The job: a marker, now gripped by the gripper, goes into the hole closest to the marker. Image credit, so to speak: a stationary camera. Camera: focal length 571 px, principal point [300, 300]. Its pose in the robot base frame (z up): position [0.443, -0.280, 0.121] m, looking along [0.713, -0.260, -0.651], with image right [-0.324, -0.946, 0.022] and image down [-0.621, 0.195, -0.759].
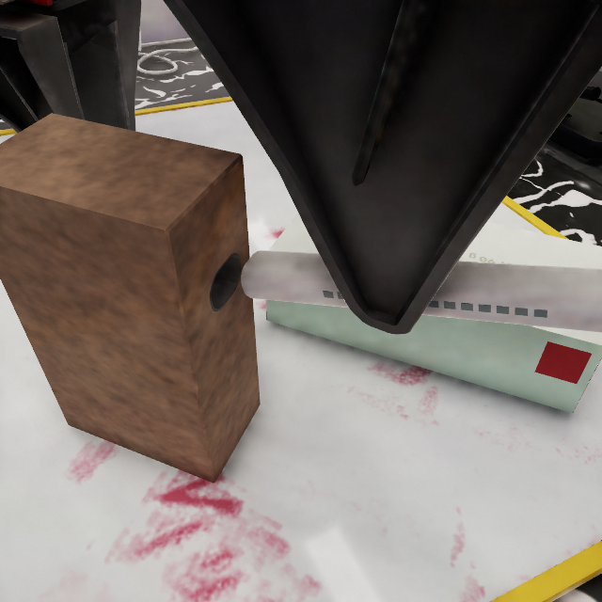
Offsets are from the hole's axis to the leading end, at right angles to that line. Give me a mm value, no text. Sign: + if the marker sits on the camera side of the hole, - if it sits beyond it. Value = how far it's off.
-8.8

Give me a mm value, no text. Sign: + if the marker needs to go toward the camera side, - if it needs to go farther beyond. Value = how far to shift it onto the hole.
8.8

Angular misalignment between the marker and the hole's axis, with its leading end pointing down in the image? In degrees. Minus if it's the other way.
+9.5

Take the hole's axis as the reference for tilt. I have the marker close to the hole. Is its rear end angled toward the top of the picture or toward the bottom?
Top

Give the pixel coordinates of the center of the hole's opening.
[226, 282]

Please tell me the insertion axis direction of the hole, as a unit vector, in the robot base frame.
[0.66, 0.75, 0.00]

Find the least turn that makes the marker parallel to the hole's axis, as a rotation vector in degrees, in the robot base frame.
[10, -9, 1]

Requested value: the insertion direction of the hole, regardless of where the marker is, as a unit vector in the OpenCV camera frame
[-0.92, -0.26, 0.28]

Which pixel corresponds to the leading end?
[252, 273]

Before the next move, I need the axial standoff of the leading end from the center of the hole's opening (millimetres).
2.5 mm

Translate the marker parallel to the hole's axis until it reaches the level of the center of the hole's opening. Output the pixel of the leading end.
[243, 271]

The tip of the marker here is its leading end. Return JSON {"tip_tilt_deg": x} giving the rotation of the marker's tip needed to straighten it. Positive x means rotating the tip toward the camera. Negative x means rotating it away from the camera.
{"tip_tilt_deg": 10.0}

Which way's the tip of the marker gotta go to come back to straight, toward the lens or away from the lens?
Toward

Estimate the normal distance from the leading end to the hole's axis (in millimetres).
9.6 mm
